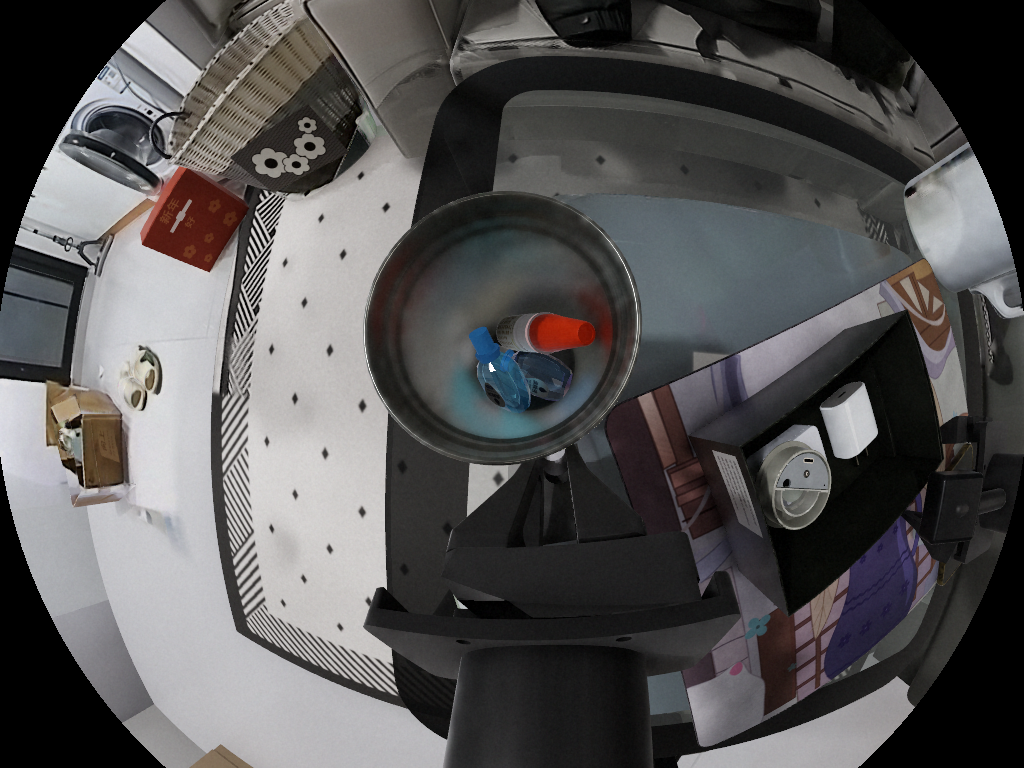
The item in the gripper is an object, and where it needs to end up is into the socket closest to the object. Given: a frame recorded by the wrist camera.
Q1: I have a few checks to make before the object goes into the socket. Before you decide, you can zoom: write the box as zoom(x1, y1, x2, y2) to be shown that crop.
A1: zoom(520, 420, 620, 520)
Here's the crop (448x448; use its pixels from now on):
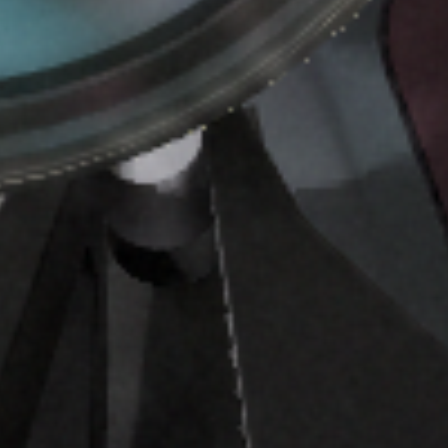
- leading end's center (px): (162, 193)
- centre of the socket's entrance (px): (171, 226)
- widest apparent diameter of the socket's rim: 131 px
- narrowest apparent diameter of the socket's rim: 115 px
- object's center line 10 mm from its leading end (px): (153, 154)
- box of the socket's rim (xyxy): [106, 169, 236, 285]
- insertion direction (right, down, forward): [0.19, 0.60, 0.77]
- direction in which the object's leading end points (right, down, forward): [0.21, 0.61, 0.77]
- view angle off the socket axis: 24 degrees
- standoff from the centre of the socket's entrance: 14.5 mm
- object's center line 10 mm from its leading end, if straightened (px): (154, 154)
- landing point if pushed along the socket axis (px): (173, 244)
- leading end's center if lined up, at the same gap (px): (160, 175)
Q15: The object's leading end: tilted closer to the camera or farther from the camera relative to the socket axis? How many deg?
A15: 0 degrees
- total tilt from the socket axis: 1 degree
